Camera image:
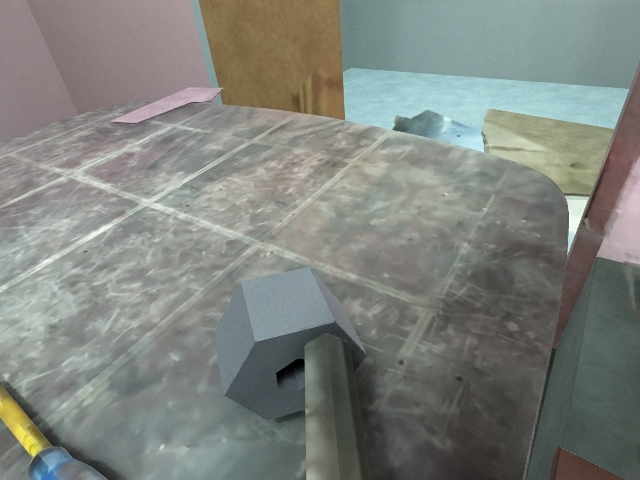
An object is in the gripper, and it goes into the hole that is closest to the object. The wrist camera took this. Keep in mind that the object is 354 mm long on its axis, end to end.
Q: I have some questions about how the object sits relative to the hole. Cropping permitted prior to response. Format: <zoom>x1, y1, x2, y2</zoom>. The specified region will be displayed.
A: <zoom>220, 220, 480, 480</zoom>
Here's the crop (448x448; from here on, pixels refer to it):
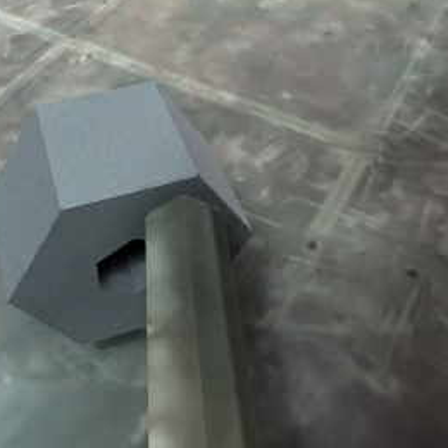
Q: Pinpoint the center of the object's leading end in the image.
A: (184, 224)
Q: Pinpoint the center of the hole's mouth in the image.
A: (135, 266)
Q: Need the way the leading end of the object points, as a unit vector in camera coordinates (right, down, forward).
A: [-0.05, -0.46, 0.88]
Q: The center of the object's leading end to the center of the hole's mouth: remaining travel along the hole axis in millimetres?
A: 3.2 mm
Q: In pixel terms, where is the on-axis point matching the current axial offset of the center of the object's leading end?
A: (138, 276)
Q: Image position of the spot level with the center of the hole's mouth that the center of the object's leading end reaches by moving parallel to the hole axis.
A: (180, 214)
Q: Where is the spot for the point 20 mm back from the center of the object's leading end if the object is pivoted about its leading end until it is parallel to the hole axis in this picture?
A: (211, 291)
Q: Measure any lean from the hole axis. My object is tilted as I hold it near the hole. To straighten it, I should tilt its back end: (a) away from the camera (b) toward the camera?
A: a
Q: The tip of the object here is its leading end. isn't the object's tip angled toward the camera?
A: no
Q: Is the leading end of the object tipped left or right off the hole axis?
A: Right
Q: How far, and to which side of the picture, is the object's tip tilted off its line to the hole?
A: 13° to the right
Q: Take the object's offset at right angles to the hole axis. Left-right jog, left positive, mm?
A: 15.5 mm
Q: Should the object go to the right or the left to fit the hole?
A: It should go to the left.
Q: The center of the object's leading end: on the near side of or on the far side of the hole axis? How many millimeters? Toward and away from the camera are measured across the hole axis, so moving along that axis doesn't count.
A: Near side, 13.5 mm
